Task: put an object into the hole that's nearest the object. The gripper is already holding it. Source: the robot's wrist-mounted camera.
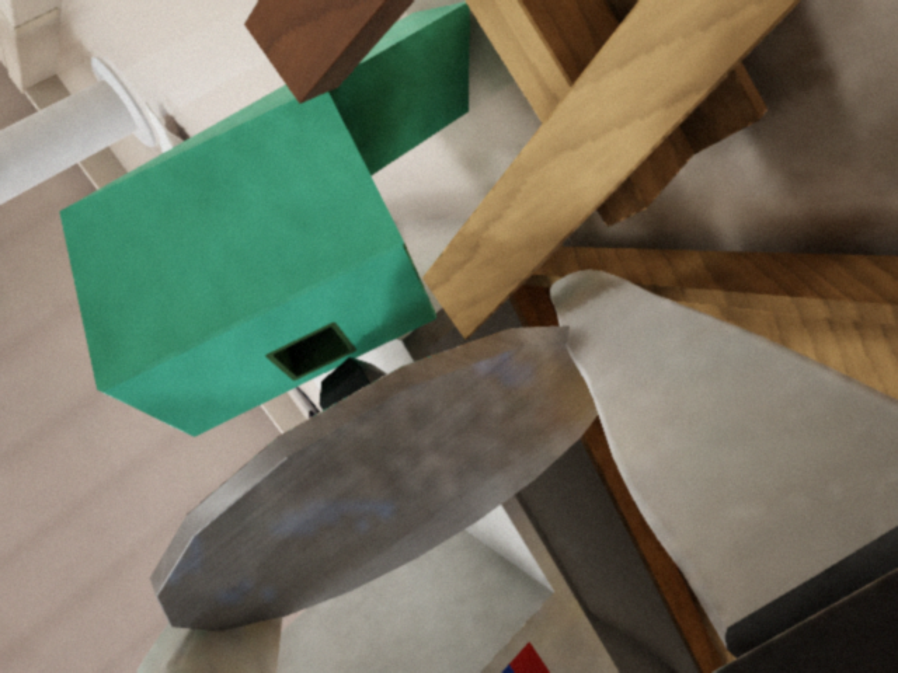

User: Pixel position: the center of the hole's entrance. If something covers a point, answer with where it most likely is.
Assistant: [313, 352]

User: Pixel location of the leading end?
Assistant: [346, 371]

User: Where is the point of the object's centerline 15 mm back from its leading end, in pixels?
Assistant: [384, 442]

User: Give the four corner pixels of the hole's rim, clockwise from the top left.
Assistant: [271, 355], [331, 326], [351, 350], [296, 377]

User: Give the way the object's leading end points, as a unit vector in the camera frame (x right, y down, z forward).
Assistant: [-0.49, -0.75, 0.44]

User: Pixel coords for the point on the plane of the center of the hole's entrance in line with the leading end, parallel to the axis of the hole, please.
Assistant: [340, 356]

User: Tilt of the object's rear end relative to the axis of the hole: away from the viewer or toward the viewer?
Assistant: Toward

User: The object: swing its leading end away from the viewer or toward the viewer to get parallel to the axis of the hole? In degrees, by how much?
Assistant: 2.3° toward

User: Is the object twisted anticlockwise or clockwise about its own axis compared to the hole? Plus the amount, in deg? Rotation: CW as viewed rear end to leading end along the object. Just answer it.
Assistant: 19.4° anticlockwise

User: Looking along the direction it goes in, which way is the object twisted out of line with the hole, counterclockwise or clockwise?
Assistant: It's twisted 19.4° counterclockwise out of line.

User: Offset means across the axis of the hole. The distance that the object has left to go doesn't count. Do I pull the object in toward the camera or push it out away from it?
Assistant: Pull it in toward the camera, 5.0 mm.

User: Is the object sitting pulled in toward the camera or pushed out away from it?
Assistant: Pushed out away from the camera, 5.0 mm.

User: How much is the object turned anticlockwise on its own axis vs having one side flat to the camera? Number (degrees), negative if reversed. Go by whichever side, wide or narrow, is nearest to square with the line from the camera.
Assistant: 25.6

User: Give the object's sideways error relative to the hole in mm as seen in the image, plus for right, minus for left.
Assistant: +4.0 mm

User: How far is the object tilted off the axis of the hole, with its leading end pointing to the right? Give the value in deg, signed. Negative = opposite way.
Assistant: -5.1

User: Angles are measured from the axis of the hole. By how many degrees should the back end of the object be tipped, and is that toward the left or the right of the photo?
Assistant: 5.1°, toward the left.
